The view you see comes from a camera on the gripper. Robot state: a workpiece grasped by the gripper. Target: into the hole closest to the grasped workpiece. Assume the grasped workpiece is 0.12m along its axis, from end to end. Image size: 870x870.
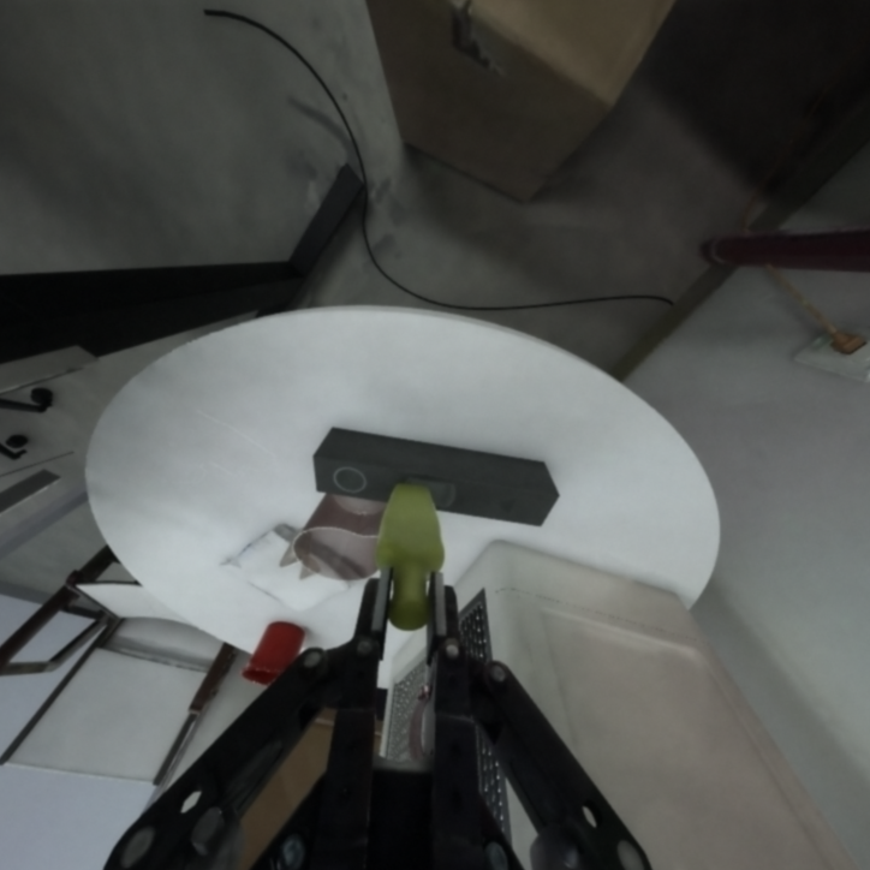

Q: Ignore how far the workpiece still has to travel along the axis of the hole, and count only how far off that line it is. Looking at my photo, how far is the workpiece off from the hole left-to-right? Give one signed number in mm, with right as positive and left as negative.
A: -15.7 mm
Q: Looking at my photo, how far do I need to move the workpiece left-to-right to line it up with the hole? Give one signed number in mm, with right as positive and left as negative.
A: +15.7 mm
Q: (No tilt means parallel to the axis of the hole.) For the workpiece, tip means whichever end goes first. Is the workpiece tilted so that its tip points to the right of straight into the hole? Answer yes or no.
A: no
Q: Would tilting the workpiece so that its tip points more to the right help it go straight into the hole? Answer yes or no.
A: yes
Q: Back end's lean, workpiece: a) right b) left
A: a
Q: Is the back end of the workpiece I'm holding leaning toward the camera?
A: Yes.
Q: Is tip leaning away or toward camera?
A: away
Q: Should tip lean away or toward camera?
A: toward
